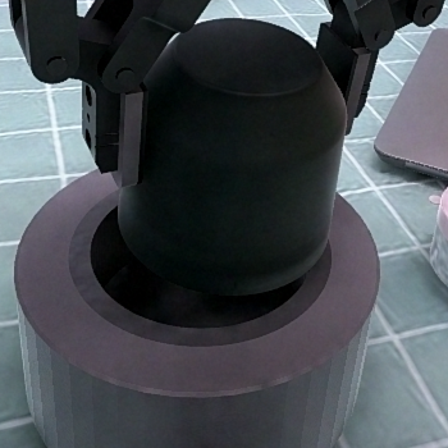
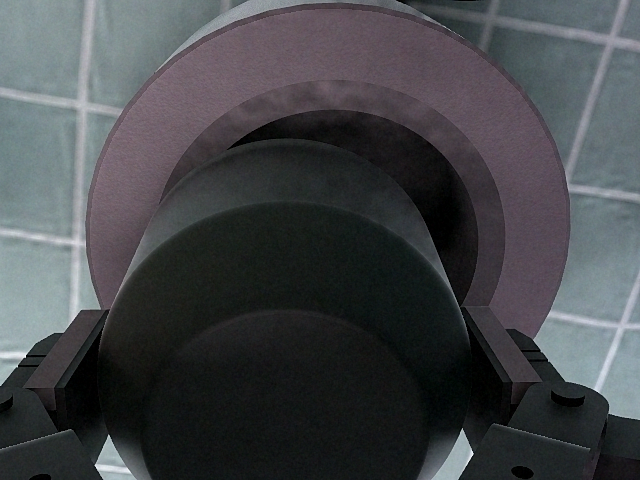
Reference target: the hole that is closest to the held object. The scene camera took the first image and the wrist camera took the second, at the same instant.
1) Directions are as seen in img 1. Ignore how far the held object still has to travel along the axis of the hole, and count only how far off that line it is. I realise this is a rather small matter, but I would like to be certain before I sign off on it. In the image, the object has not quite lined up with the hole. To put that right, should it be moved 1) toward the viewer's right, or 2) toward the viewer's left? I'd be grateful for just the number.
2
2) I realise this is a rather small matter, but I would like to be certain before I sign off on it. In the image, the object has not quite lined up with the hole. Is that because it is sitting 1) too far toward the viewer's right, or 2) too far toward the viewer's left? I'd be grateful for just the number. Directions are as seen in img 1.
1
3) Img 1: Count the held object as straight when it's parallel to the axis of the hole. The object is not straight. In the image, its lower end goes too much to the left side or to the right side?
left
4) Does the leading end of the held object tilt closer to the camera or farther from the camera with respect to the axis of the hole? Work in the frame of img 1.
farther
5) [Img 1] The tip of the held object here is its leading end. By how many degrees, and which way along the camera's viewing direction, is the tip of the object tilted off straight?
6° away from the camera
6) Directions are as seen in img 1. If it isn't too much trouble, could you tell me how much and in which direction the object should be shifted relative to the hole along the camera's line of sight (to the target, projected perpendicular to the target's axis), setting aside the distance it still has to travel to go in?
10.0 mm toward the camera
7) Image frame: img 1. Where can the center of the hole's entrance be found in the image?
[203, 244]
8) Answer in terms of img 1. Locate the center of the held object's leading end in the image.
[225, 211]
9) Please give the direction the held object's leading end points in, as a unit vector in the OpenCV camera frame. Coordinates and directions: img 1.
[-0.15, 0.83, 0.53]
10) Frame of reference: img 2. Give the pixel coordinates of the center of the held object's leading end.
[288, 288]
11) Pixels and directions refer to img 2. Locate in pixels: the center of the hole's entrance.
[330, 256]
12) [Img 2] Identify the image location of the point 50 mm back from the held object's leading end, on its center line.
[286, 386]
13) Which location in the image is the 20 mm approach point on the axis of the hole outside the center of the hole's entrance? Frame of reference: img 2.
[335, 292]
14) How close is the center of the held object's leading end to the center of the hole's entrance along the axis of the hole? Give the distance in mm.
7.1 mm
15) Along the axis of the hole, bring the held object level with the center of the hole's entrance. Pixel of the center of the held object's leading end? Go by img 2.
[288, 276]
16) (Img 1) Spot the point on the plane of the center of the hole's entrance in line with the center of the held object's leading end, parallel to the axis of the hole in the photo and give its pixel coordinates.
[224, 226]
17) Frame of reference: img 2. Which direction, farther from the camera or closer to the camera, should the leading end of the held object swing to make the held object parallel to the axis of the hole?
closer
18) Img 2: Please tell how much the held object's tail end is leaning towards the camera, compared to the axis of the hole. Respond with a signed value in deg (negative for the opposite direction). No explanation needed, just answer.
6
